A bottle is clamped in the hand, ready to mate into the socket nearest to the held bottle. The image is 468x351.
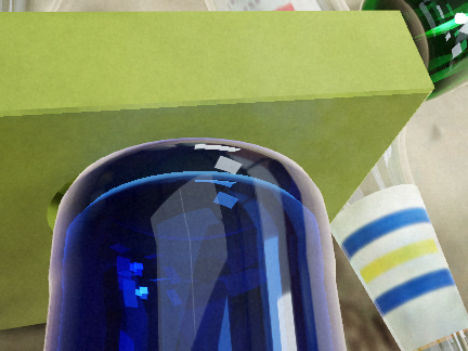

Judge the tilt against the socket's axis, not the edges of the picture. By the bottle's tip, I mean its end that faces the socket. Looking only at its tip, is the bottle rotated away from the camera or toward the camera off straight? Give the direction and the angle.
Away from the camera, 2°
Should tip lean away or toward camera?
toward
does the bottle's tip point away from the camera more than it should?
yes
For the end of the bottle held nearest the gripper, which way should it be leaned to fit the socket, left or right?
right
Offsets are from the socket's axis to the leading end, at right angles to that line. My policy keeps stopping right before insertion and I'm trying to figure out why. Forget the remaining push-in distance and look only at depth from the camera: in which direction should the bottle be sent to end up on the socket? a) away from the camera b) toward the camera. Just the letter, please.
a
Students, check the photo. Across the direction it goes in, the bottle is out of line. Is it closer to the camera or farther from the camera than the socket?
Closer
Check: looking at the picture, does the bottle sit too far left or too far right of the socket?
Too far right
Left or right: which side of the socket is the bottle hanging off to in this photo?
right
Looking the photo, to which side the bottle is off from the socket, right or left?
Right
